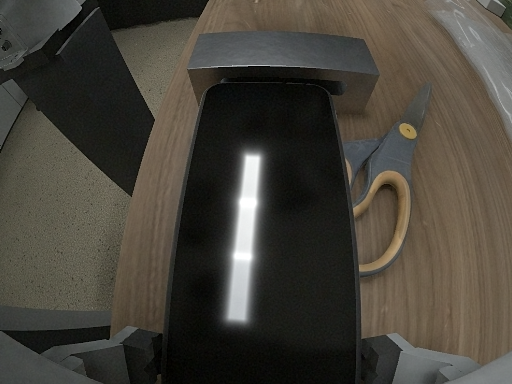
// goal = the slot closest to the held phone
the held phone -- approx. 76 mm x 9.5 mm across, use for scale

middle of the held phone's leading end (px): (267, 85)
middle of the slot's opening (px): (284, 85)
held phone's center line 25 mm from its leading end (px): (267, 114)
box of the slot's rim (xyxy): [221, 77, 346, 95]
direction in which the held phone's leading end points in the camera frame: [0.03, -0.89, 0.45]
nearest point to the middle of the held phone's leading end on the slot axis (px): (284, 88)
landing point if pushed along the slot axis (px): (267, 82)

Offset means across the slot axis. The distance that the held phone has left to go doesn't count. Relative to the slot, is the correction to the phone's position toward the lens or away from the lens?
Away from the lens

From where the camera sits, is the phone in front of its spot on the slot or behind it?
in front

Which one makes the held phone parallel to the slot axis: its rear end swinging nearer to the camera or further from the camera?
further

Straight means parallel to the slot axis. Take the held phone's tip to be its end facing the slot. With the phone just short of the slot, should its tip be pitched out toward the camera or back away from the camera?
Out toward the camera

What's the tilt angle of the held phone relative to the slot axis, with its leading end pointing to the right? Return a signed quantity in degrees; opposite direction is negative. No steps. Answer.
0
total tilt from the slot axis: 4°
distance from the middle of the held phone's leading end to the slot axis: 10.8 mm
